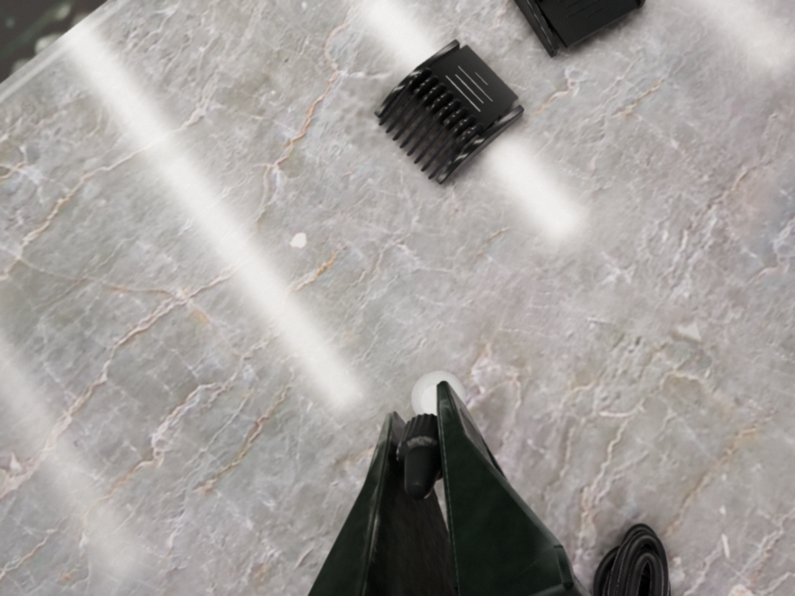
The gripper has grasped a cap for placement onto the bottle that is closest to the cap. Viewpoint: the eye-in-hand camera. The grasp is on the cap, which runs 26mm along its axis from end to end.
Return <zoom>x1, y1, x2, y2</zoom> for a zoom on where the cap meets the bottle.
<zoom>360, 340, 520, 500</zoom>
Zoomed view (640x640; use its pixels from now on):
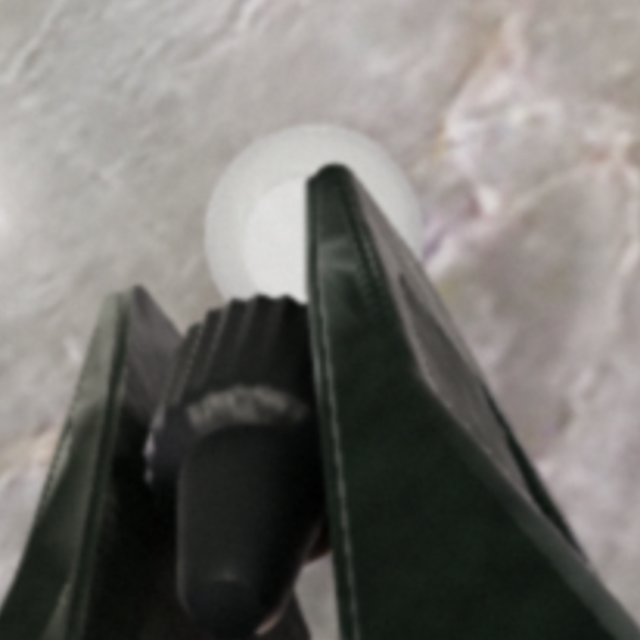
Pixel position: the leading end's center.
(275, 388)
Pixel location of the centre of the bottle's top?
(310, 246)
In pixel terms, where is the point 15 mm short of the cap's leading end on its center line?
(249, 510)
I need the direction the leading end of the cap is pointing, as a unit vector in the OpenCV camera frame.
[0.17, -0.30, 0.94]
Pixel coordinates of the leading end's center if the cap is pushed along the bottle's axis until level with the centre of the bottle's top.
(288, 338)
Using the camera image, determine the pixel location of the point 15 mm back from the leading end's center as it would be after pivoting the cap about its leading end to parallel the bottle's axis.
(268, 417)
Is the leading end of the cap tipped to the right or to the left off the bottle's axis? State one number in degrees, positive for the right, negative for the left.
5
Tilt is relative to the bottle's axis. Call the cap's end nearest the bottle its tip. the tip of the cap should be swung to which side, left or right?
left
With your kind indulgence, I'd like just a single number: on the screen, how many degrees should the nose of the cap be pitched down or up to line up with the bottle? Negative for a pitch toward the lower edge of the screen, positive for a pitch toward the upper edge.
-24°
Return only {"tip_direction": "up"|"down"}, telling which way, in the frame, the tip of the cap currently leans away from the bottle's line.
{"tip_direction": "up"}
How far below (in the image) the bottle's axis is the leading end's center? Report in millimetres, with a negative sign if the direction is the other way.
7.8
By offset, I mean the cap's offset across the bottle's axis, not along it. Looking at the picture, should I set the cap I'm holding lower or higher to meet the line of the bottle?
higher
